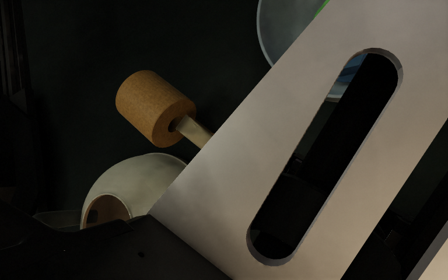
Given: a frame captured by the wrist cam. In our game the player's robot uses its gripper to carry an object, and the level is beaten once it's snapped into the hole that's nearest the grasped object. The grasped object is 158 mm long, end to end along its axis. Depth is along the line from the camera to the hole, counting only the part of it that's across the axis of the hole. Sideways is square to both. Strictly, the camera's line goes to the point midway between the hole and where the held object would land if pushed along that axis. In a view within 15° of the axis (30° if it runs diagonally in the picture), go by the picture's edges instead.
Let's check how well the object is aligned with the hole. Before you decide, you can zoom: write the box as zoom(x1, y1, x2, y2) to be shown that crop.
zoom(110, 80, 210, 180)
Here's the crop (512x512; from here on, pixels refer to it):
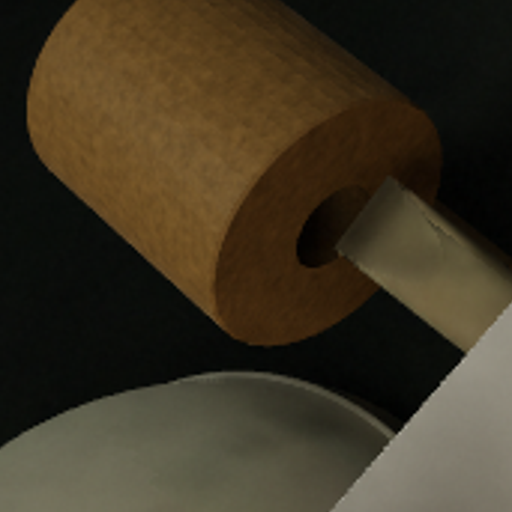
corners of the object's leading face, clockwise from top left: (386, 172), (400, 182), (345, 256), (330, 246)
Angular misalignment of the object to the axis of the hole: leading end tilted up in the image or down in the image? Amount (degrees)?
down, 1°
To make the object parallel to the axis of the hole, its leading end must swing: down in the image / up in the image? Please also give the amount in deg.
up, 1°
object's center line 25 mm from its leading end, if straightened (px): (485, 312)
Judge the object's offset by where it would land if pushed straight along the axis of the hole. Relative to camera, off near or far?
Far
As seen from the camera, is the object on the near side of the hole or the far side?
far
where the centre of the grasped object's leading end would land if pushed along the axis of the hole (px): (360, 210)
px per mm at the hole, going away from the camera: 3.9
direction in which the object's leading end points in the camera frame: [-0.62, -0.46, 0.63]
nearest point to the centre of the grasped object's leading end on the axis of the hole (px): (338, 231)
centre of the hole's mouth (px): (333, 227)
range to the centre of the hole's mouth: 22.9 cm
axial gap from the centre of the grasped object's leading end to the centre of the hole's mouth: 0.11 cm
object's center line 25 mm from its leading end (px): (466, 293)
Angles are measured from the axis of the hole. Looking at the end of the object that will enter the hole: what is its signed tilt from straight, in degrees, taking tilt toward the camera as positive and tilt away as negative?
-14°
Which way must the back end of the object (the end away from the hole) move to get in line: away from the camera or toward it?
Away from the camera
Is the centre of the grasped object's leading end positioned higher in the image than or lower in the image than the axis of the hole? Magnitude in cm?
higher, 0.43 cm
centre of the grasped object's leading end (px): (365, 214)
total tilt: 14°
